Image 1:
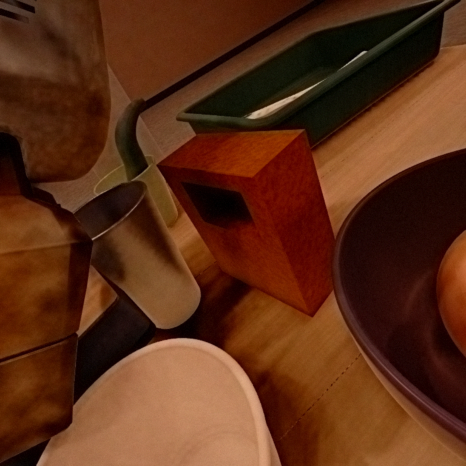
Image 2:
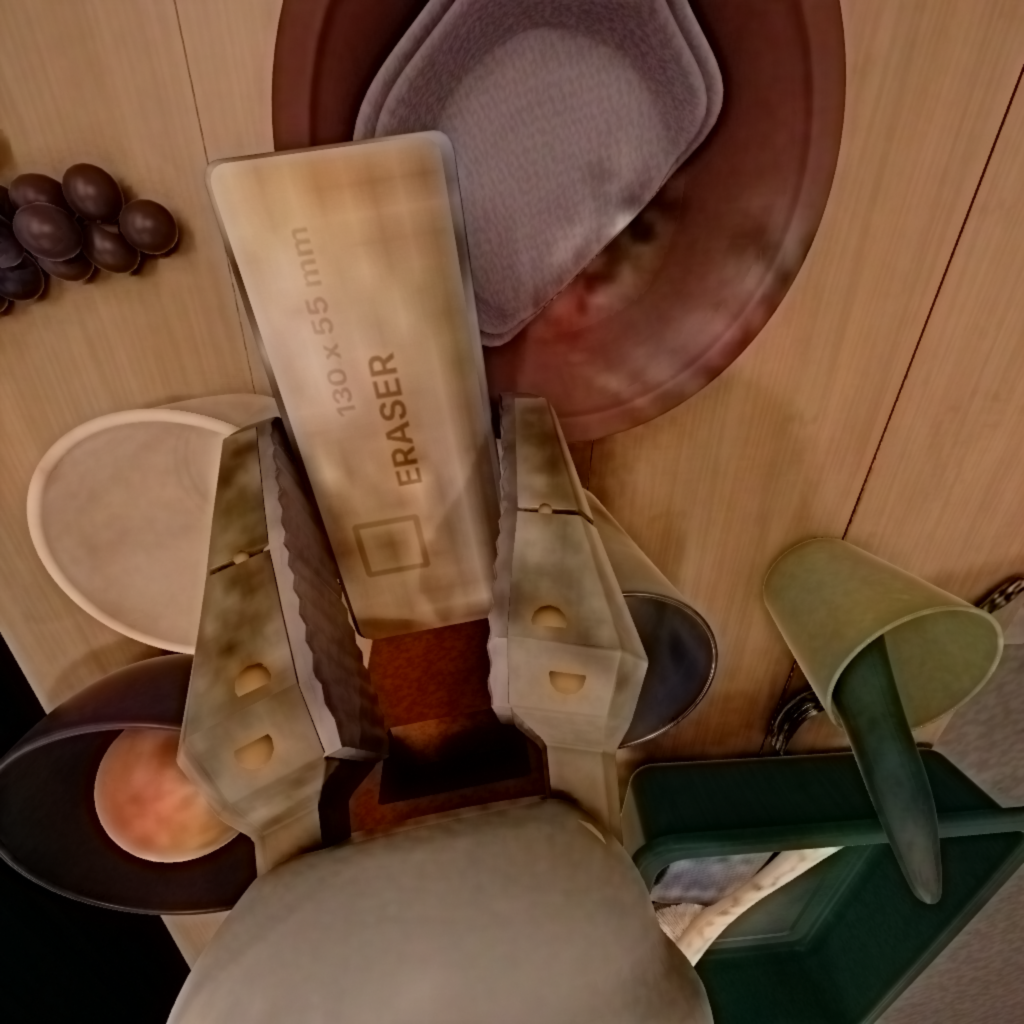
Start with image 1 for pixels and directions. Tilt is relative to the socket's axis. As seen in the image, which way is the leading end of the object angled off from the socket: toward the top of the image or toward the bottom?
top
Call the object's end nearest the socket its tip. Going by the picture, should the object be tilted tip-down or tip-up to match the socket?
tip-down
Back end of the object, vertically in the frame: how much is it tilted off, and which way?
3.9°, down
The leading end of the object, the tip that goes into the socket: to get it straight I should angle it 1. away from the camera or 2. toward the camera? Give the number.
1
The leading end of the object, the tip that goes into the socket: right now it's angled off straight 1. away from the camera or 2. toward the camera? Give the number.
2
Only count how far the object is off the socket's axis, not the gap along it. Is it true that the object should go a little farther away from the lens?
No
